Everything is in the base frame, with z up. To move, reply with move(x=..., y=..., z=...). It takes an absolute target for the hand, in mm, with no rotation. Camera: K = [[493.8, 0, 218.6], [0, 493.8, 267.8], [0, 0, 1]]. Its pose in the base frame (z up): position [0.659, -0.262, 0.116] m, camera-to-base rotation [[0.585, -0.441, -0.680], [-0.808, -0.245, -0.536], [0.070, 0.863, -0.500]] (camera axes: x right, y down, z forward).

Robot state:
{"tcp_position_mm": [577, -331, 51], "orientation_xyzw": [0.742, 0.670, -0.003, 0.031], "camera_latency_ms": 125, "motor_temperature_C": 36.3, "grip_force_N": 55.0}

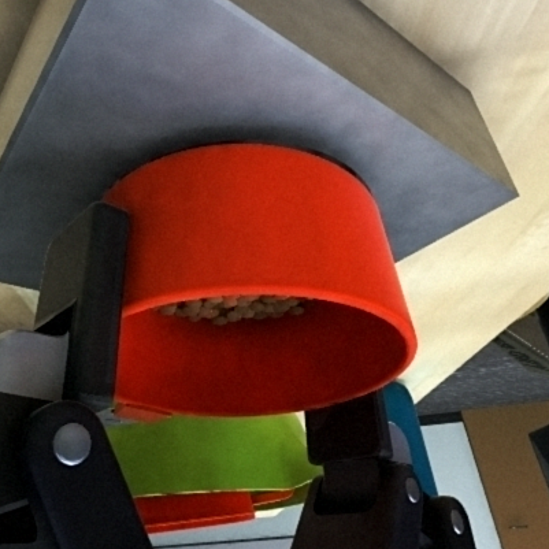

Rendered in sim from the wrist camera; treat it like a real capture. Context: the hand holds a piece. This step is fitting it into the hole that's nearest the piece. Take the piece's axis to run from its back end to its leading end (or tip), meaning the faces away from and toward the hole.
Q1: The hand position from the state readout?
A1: [577, -331, 51]

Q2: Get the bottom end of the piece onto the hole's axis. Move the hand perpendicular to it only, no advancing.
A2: move(x=569, y=-337, z=51)
